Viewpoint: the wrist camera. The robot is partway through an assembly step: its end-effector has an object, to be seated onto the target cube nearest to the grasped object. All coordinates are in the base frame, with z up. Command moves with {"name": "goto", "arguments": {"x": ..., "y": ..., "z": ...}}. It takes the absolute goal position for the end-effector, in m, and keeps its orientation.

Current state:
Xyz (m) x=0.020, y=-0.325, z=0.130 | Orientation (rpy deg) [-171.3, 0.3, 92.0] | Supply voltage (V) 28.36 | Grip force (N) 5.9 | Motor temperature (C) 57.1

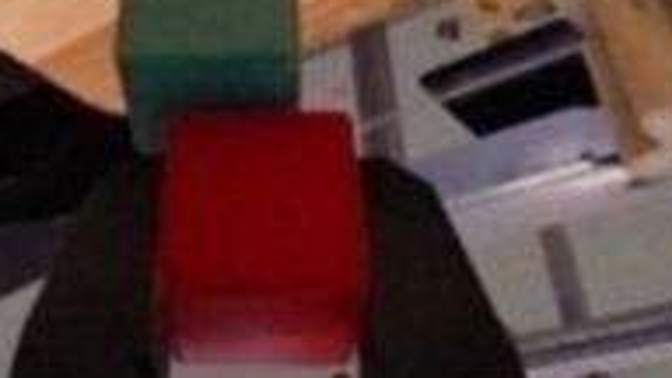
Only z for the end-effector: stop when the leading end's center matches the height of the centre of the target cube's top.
{"name": "goto", "arguments": {"x": 0.020, "y": -0.325, "z": 0.127}}
